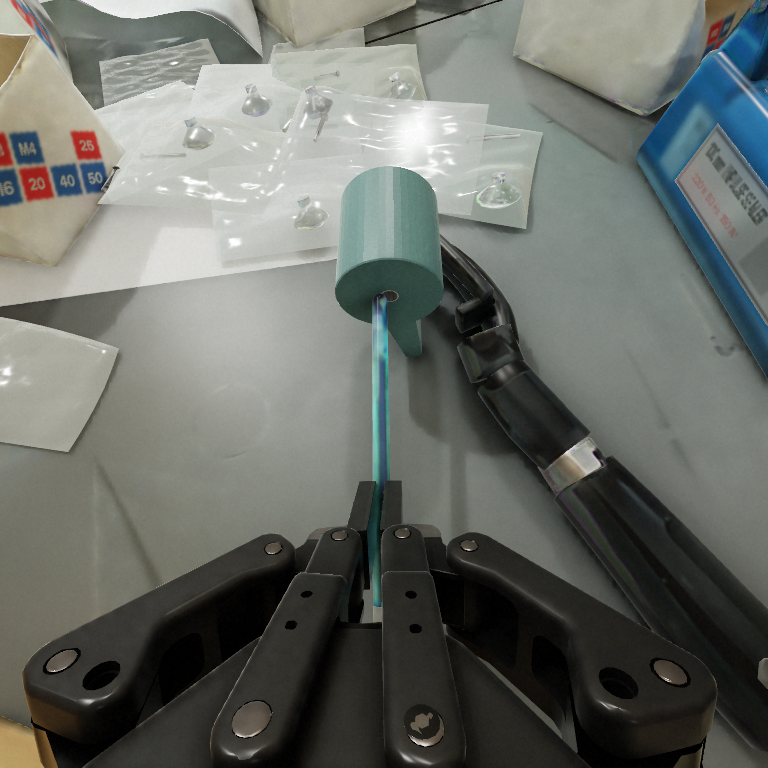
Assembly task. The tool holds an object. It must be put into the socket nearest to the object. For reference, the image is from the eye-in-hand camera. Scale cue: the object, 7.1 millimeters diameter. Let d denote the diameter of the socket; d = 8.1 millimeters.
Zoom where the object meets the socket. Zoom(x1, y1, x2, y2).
zoom(340, 270, 440, 370)
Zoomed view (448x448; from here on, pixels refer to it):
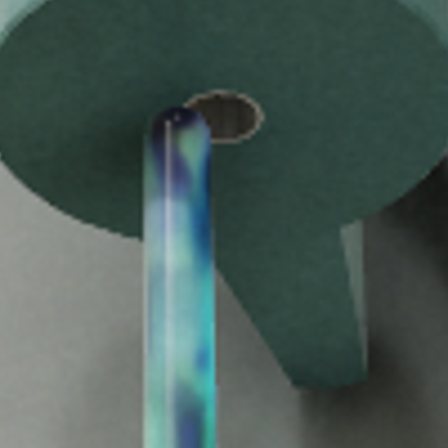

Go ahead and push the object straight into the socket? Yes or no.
No. Swing the object's back end 4.6° closer to the camera, pivoting on its leading end. Move the object 5 mm right. Then push it straight in.

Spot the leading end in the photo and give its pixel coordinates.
(177, 120)

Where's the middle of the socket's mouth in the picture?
(220, 118)

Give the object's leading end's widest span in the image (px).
64

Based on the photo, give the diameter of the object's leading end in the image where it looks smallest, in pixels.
34

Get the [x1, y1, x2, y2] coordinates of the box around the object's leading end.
[145, 102, 209, 137]

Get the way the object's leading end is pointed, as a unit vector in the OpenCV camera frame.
[-0.01, -0.94, 0.34]

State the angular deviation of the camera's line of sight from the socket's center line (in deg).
53.2

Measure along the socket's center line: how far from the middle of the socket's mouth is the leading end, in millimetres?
0 mm

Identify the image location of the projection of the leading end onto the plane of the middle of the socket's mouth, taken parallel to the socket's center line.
(177, 118)

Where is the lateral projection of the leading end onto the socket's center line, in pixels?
(220, 120)
